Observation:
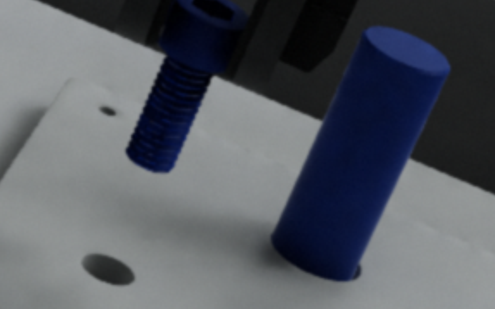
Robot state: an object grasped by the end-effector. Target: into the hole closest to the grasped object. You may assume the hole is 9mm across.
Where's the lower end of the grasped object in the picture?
(148, 160)
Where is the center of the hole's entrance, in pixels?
(108, 269)
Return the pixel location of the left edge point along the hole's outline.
(82, 258)
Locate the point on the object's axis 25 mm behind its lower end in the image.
(205, 26)
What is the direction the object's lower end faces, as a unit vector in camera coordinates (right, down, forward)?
[-0.34, 0.80, 0.49]
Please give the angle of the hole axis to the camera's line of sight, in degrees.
63°
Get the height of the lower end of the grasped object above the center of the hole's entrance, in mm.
20.1 mm
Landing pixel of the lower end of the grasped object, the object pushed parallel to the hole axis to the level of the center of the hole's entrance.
(106, 264)
